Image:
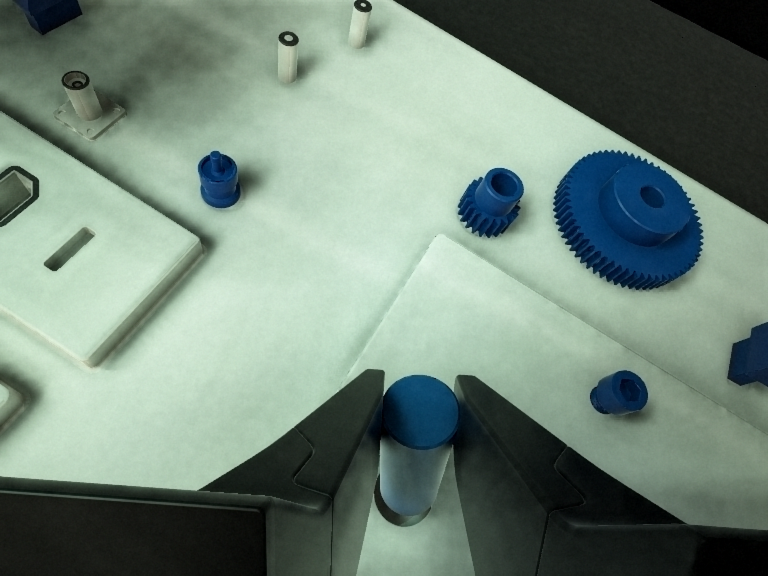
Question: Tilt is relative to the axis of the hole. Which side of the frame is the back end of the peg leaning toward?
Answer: Left
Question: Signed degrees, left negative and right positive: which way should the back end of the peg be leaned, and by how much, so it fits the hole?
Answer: +11°
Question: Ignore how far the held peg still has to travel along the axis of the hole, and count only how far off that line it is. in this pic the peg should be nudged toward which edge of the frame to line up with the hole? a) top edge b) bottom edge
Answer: b
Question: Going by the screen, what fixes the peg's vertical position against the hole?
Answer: Bring it lower
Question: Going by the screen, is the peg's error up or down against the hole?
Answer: The error is up on the screen.
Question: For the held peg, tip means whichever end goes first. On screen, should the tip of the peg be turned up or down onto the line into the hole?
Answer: up
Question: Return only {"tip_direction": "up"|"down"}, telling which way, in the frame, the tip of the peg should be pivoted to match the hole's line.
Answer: {"tip_direction": "up"}
